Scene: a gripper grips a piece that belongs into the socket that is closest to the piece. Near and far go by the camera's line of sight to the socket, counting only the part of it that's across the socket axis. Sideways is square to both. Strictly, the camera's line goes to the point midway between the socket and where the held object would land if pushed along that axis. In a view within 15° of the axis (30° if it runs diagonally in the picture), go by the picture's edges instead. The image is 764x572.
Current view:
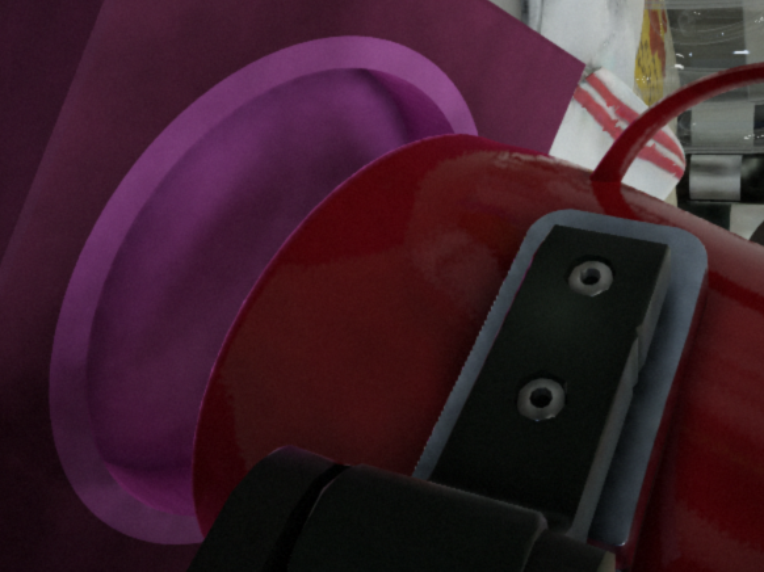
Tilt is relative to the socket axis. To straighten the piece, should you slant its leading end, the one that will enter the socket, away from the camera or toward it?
away

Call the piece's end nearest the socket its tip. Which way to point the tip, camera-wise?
Away from the camera.

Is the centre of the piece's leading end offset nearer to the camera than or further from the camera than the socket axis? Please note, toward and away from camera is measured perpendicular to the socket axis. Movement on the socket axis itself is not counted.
Further

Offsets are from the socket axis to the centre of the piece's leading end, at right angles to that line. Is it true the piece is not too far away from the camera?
No

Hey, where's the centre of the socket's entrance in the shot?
(310, 299)

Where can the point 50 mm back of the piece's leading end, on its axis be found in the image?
(639, 512)

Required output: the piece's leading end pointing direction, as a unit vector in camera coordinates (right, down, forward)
[-0.79, -0.37, 0.48]

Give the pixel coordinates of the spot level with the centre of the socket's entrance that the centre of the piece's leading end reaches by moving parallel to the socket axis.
(312, 307)

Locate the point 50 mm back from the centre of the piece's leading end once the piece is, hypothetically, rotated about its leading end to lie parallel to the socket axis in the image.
(633, 511)
